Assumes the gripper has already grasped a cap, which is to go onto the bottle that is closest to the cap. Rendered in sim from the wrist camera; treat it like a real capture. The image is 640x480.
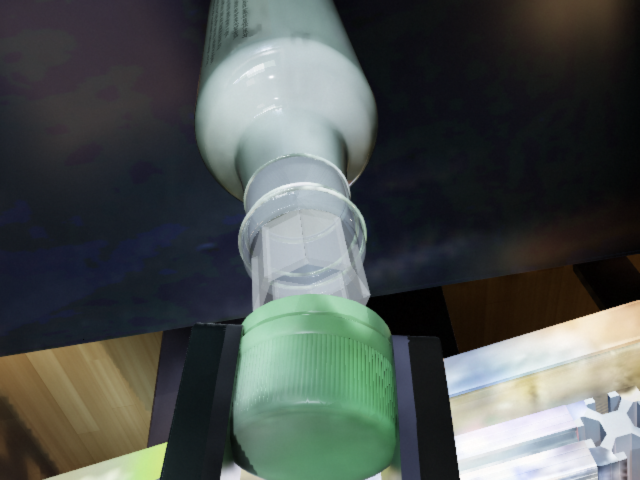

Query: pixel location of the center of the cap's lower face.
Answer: (314, 343)
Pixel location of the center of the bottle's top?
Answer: (311, 303)
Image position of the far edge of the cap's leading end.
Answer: (321, 385)
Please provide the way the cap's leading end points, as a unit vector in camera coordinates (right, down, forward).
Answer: [0.02, -0.70, 0.71]
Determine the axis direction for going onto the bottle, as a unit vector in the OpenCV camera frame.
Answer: [-0.11, -0.60, 0.79]
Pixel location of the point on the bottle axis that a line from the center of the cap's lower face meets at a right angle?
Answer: (317, 345)
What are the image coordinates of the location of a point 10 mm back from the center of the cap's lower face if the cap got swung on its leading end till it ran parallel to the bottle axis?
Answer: (321, 392)
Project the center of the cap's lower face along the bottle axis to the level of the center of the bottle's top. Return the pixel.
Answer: (309, 300)
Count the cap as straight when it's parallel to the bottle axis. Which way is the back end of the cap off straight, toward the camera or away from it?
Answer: Away from the camera, by 7°.
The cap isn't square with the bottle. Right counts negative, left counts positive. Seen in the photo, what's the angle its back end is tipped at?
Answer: 8°
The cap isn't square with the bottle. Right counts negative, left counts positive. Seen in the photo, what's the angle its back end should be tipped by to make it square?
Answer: -8°
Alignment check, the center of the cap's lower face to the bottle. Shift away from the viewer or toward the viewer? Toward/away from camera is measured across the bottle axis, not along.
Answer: away
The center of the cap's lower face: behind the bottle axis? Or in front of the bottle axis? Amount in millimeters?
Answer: 0.6 mm in front
